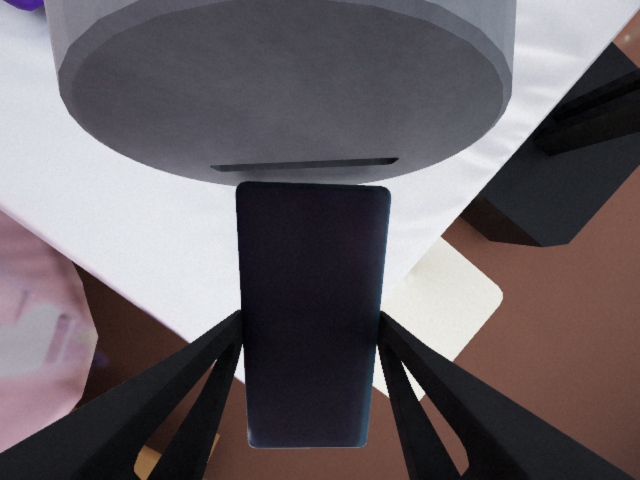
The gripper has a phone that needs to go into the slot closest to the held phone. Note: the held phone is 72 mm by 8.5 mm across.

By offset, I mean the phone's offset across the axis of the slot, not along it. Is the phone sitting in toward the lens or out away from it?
out
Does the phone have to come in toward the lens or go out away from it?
in
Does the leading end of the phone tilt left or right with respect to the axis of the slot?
Right
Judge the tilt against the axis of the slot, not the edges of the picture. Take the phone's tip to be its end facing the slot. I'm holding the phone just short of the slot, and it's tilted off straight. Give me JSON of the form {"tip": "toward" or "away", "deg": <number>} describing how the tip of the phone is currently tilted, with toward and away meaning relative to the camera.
{"tip": "toward", "deg": 5.2}
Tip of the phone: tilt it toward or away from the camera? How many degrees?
Away, 5.2°
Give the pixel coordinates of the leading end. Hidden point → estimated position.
(314, 183)
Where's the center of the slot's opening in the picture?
(305, 165)
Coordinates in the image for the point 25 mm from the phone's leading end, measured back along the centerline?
(313, 236)
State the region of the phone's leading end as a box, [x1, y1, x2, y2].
[237, 180, 389, 187]
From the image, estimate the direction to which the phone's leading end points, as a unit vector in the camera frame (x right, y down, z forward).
[0.03, -0.98, -0.19]
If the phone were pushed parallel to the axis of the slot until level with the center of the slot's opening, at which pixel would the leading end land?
(314, 172)
